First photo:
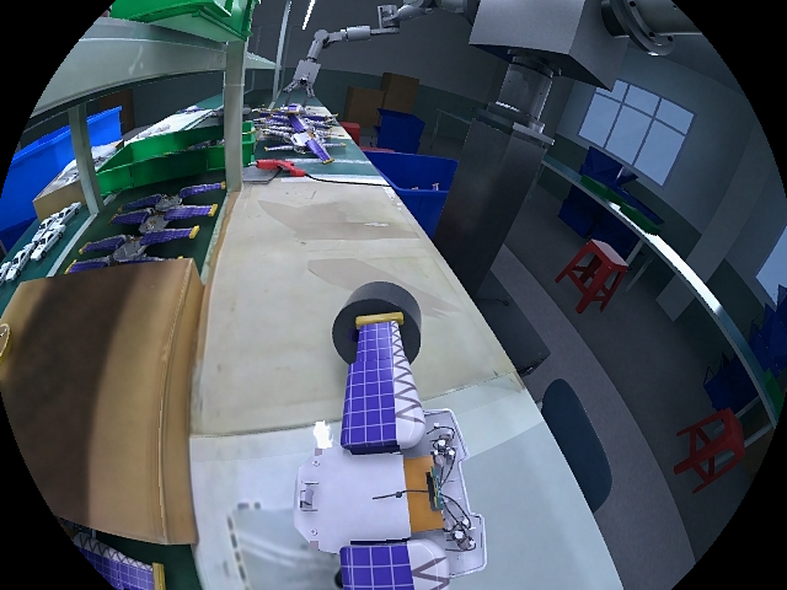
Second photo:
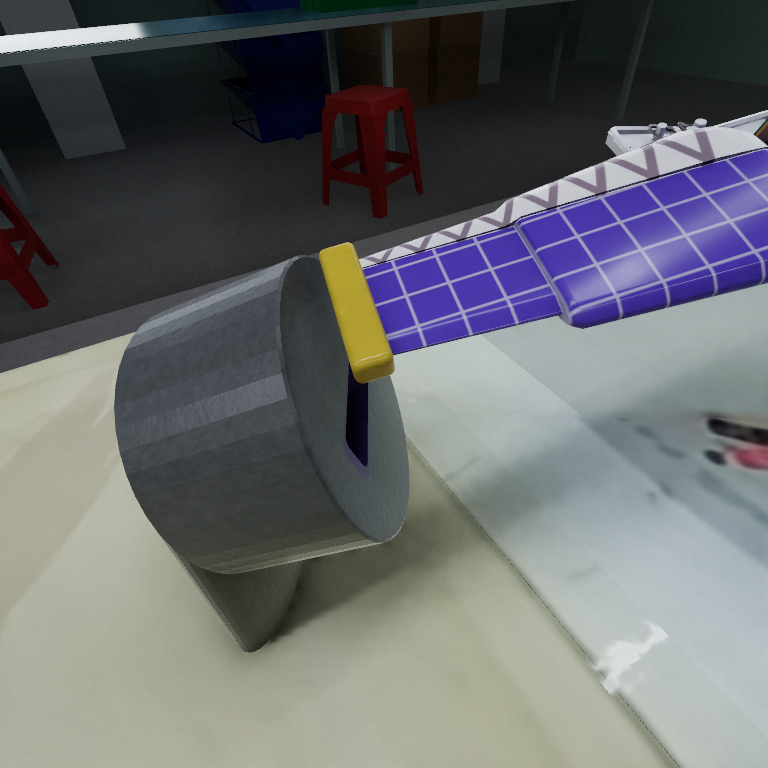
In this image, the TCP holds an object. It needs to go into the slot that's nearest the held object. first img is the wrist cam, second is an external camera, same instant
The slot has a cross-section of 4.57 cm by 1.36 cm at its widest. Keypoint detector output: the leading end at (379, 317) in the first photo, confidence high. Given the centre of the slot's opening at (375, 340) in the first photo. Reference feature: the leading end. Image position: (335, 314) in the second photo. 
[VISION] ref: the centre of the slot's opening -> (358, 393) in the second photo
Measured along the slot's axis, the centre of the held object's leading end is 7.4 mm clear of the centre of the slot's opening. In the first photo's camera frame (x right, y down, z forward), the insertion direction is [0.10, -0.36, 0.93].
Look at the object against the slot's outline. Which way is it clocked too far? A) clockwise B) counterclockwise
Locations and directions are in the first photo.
B
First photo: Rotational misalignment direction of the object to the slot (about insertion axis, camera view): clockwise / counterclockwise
counterclockwise
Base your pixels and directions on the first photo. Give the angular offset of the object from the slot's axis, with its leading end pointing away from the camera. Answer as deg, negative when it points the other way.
-11
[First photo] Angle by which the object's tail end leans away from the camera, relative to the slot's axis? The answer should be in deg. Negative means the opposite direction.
11
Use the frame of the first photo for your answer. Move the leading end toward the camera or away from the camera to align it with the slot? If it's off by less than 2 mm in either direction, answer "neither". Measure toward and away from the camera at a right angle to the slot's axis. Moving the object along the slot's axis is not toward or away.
away
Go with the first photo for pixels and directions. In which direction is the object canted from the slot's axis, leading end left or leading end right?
left
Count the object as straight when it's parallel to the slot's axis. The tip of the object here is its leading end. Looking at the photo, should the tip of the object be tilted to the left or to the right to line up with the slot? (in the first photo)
To the right.
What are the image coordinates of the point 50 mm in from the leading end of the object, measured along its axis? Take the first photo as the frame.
(382, 360)
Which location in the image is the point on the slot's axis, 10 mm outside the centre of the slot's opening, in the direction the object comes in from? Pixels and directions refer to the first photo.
(373, 345)
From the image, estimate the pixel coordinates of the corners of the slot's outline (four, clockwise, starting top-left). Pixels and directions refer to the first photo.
(352, 328), (400, 339), (397, 351), (351, 340)
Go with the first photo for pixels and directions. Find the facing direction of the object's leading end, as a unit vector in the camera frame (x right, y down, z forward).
[-0.08, -0.58, 0.81]
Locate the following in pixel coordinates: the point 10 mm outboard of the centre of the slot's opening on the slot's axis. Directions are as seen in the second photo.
(389, 383)
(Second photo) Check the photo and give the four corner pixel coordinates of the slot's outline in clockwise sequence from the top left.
(350, 328), (368, 356), (367, 470), (345, 443)
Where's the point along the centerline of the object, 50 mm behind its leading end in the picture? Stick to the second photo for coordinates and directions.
(523, 257)
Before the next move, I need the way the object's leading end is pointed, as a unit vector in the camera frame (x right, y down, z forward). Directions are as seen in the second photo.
[-0.95, 0.30, -0.03]
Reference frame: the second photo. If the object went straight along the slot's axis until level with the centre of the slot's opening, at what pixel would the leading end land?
(309, 323)
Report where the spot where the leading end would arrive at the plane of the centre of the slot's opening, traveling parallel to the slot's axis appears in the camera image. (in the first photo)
(380, 313)
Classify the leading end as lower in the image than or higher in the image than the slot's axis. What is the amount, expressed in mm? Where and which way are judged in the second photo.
higher, 22.3 mm
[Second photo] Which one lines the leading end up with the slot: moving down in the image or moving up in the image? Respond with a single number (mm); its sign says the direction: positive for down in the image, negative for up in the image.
22.3
